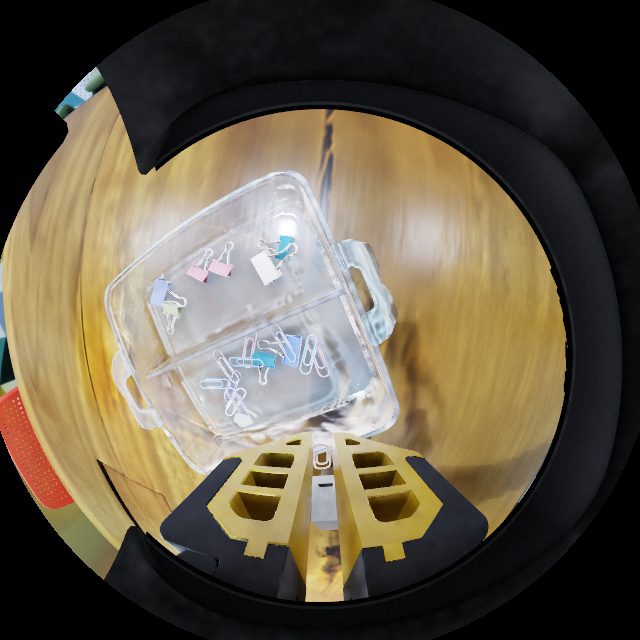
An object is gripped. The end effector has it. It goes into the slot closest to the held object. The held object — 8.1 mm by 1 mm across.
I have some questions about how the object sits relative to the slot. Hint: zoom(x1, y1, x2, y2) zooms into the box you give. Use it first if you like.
zoom(270, 410, 370, 510)
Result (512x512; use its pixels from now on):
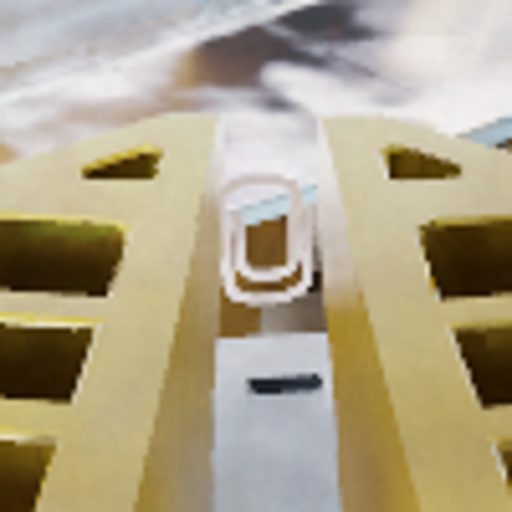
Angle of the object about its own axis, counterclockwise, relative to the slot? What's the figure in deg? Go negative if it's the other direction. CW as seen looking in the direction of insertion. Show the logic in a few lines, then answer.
Across its leading end, its midline runs from (237, 303) to (300, 296)
Matched to the slot, that would run from (237, 300) to (300, 299)
So it's rolled about 6° counterclockwise
Answer: 6
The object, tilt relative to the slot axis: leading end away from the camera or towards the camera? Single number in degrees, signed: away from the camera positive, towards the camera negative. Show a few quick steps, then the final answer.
Leading end at (269, 300)
20 mm back along its center line: (266, 220)
If it were straight, that would be at (236, 208)
The difference has a component of 19.8 px towards the camera
At about 10.28 px/mm, that's 19.8 / 10.28 = 1.9 mm
Its rear end leans asin(1.9 / 20) = 5° that way, so its leading end points away from the camera
Answer: 5
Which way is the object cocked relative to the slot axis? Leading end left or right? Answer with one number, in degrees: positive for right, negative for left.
-6
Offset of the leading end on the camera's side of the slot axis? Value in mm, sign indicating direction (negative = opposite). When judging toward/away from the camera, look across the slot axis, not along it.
3.3
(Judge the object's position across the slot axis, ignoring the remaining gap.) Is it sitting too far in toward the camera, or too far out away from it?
Too far in toward the camera
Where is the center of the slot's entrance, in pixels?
(283, 384)
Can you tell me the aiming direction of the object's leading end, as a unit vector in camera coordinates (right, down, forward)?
[0.02, 0.83, 0.55]
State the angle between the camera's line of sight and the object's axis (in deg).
20
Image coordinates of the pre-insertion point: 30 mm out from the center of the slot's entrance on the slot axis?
(244, 289)
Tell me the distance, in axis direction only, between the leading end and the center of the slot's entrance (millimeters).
32.7
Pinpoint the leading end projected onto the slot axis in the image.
(240, 278)
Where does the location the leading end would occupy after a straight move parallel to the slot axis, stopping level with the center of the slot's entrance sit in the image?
(306, 402)
